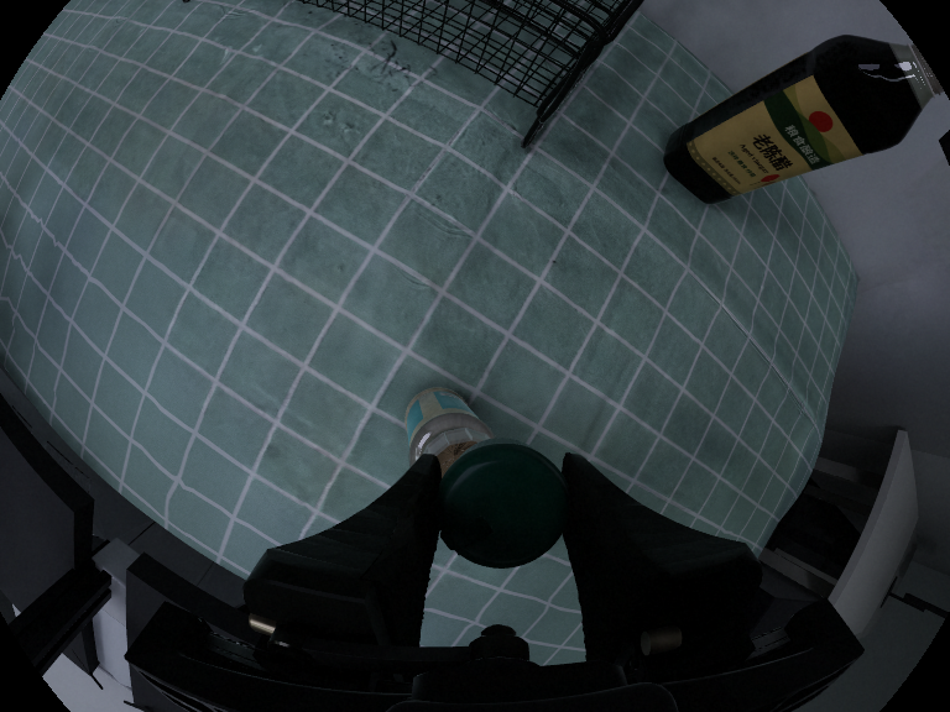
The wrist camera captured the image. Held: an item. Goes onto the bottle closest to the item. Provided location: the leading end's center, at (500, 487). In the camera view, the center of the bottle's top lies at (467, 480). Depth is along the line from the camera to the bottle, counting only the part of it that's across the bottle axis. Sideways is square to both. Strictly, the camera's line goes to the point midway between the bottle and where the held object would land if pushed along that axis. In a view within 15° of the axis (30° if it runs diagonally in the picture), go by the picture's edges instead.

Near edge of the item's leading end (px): (477, 442)
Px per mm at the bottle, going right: 3.0
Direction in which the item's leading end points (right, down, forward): [0.07, 0.03, 1.00]
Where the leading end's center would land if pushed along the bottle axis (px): (494, 478)
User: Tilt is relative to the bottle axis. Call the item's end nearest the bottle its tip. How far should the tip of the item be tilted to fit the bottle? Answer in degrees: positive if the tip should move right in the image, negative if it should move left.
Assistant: -11°
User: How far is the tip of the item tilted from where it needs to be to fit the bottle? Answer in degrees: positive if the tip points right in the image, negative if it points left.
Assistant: +11°
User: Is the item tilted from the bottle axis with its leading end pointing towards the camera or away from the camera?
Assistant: Away
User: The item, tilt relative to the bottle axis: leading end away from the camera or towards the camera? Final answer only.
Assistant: Away
